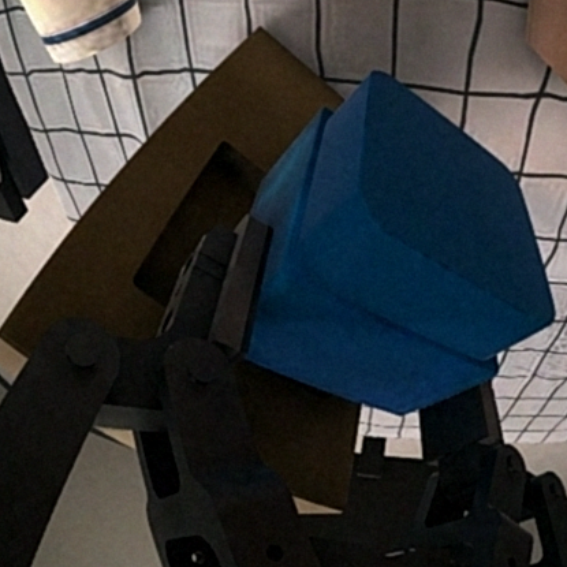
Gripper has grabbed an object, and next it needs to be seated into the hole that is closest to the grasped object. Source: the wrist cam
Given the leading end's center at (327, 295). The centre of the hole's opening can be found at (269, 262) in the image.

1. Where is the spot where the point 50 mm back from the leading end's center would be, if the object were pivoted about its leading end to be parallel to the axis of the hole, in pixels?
(456, 216)

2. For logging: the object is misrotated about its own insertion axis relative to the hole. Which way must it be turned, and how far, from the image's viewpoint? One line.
clockwise 4.4 degrees

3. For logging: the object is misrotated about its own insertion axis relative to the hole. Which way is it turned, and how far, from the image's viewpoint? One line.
counterclockwise 4.4 degrees

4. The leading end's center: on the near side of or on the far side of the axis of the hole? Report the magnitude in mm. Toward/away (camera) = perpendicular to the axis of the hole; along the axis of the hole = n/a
Far side, 3.2 mm

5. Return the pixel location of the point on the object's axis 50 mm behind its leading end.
(443, 203)

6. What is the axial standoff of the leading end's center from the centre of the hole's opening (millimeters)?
10.3 mm

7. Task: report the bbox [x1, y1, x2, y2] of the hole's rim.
[129, 139, 361, 402]
